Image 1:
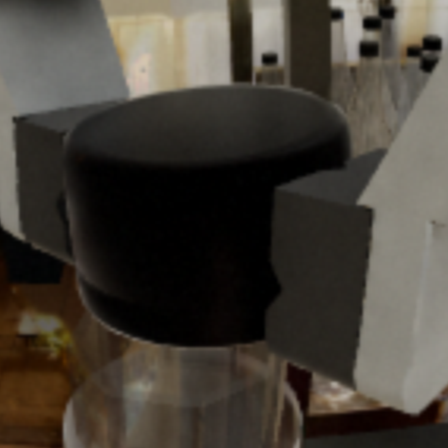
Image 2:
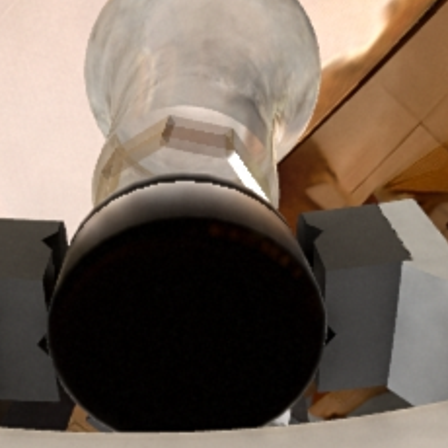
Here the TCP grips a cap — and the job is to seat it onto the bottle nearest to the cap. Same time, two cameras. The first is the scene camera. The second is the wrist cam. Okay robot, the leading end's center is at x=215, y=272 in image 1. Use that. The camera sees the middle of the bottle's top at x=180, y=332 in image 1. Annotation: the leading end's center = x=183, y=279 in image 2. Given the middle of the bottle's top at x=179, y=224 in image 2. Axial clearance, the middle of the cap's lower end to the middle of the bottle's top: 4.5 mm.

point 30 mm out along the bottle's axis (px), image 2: x=159, y=333
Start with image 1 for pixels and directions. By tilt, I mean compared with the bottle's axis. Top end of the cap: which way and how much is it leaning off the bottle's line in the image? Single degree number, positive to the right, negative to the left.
-2.6°
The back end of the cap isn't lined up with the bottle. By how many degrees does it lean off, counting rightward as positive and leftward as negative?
-2.6°
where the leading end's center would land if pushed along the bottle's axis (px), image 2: x=185, y=266
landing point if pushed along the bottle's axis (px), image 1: x=214, y=305
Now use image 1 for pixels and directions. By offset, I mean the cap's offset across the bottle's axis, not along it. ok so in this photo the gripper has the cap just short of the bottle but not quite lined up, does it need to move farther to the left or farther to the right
farther to the left
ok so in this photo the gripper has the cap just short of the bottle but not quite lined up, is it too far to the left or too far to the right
too far to the right
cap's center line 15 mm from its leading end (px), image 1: x=205, y=142
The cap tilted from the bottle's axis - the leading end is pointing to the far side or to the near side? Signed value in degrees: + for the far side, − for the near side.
-3.7
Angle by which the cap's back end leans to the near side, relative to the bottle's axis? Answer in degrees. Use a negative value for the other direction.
-3.7
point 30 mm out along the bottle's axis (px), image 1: x=168, y=60
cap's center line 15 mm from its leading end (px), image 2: x=187, y=337
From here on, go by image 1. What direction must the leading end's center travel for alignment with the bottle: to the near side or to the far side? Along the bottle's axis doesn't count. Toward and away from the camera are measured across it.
near side
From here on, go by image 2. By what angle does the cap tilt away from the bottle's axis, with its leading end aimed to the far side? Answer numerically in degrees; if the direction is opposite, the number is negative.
-0.1
